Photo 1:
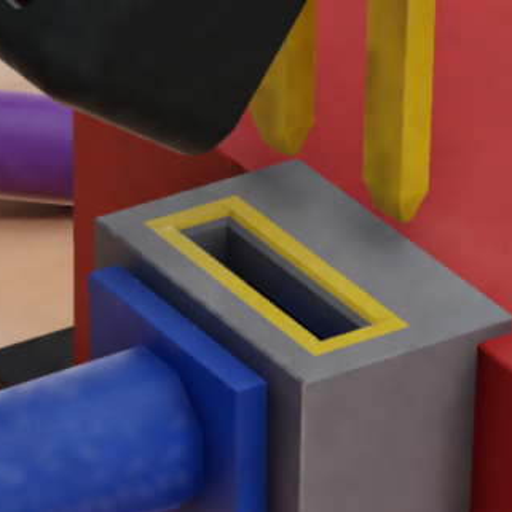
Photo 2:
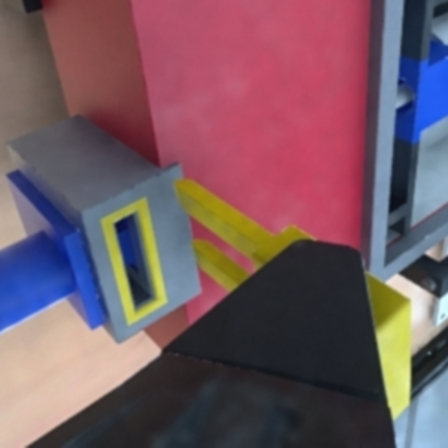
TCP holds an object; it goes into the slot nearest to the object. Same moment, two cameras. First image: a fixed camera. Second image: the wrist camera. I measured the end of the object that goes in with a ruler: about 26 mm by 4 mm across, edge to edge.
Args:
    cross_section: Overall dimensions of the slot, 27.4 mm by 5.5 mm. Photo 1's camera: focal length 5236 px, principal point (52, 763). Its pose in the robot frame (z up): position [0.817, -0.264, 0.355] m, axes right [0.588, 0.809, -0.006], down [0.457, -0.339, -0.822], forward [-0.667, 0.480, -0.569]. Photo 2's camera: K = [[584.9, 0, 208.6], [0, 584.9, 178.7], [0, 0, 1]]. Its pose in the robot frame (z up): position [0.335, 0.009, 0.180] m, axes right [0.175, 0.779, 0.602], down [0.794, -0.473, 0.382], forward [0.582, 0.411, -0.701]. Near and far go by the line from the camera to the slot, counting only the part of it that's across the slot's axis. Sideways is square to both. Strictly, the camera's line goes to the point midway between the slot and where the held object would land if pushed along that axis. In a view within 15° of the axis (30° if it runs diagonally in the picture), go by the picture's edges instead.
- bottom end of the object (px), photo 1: (336, 181)
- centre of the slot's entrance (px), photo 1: (274, 273)
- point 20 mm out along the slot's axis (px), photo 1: (277, 107)
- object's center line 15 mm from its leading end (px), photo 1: (340, 59)
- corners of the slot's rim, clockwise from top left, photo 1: (178, 227), (229, 211), (374, 321), (322, 338)
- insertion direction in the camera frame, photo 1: [0.01, 0.82, 0.57]
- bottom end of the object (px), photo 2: (185, 218)
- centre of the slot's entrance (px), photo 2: (136, 264)
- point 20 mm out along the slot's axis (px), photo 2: (183, 308)
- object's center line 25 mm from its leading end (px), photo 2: (253, 269)
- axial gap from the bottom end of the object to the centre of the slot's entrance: 3 mm
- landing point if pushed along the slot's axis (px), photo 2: (177, 212)
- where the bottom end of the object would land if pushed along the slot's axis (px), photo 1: (336, 209)
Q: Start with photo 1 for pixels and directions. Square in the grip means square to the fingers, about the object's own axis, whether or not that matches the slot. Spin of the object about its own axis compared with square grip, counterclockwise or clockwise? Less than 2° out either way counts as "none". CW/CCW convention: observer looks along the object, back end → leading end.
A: counterclockwise
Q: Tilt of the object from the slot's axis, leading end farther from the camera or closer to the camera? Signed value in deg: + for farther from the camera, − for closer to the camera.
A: 0.3
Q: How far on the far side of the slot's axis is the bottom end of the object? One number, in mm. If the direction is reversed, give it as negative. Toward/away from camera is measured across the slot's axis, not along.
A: 15
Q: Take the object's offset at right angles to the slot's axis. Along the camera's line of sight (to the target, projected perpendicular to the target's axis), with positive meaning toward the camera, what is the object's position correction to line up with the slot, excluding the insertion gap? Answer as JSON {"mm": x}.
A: {"mm": 15}
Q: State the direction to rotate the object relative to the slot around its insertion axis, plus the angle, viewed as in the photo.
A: clockwise, 6.5°
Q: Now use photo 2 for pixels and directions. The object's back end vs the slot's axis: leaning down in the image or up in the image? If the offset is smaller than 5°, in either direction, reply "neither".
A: neither
